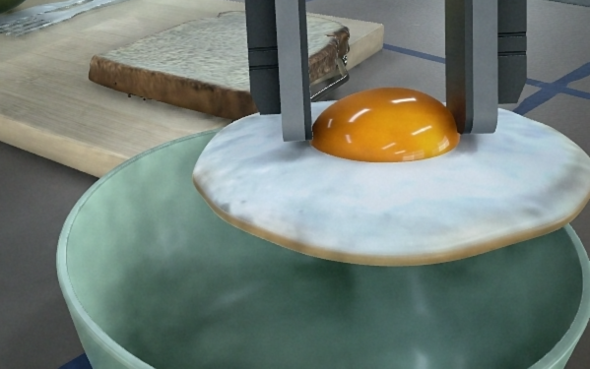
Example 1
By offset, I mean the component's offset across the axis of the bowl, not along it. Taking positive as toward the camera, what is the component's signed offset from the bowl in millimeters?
-13 mm
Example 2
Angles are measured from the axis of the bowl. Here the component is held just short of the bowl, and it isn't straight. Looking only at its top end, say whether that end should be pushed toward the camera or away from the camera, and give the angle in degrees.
Toward the camera, 4.9°
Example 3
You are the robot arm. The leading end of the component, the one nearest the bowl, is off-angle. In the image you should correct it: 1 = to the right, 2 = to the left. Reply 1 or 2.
2
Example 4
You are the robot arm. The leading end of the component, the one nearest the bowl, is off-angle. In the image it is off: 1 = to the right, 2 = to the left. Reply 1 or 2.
1
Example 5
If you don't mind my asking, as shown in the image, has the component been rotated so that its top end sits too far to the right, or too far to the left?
Its top end sits 3.7° too far to the left.
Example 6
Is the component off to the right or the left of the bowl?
It's off to the right.
